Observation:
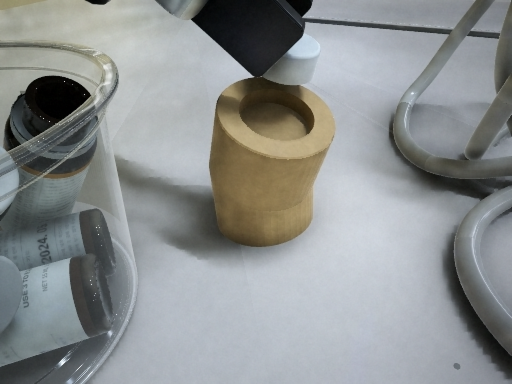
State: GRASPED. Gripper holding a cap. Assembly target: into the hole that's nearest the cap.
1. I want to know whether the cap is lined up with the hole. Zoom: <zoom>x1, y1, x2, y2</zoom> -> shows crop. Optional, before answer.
<zoom>170, 10, 350, 190</zoom>
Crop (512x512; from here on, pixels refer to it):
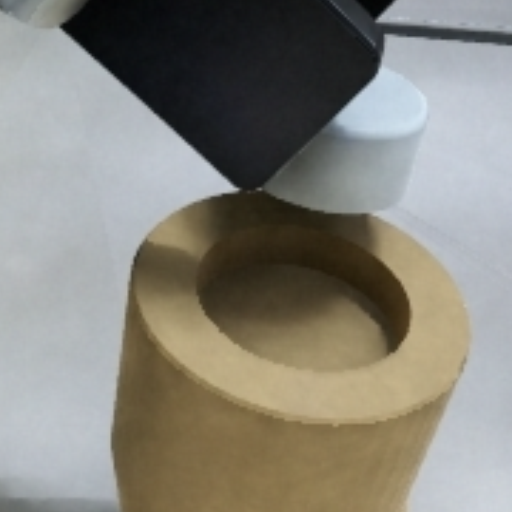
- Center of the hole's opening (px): [304, 294]
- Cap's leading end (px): [321, 166]
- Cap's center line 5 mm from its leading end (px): [330, 128]
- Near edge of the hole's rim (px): [286, 366]
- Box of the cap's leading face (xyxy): [231, 123, 408, 214]
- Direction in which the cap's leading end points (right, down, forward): [-0.17, 0.71, 0.69]
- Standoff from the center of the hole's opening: 8.1 mm
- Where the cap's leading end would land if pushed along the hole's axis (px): [307, 221]
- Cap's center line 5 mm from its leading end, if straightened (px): [330, 130]
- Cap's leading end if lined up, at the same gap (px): [319, 239]

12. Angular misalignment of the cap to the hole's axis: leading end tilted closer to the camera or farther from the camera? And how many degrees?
Closer, 6 deg

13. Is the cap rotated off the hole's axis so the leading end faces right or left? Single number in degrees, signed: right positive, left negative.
1

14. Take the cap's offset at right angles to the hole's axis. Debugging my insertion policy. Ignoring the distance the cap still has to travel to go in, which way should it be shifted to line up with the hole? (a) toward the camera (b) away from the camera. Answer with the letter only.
a

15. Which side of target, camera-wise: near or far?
Far.
